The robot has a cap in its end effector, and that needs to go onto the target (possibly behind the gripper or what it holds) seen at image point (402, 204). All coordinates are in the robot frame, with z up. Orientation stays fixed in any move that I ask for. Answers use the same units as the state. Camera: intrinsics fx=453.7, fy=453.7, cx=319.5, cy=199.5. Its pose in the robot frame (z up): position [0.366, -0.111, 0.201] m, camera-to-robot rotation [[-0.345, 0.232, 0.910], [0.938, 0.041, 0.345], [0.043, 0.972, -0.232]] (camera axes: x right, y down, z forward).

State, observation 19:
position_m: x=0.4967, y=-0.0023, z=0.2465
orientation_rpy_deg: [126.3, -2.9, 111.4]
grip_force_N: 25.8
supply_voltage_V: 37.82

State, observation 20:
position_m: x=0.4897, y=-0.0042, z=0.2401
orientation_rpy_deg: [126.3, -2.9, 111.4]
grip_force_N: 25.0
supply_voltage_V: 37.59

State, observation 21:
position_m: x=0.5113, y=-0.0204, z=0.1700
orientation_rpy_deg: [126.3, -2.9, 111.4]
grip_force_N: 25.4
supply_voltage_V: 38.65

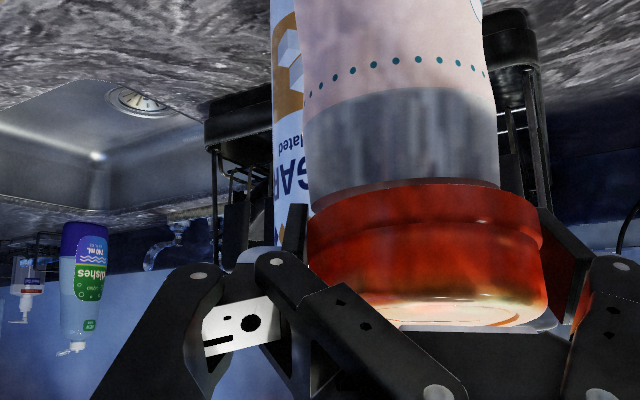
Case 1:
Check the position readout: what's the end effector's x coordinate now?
0.5113

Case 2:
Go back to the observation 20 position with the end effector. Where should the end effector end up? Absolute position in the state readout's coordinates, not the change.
x=0.4897, y=-0.0042, z=0.2401

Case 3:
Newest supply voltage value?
38.65 V
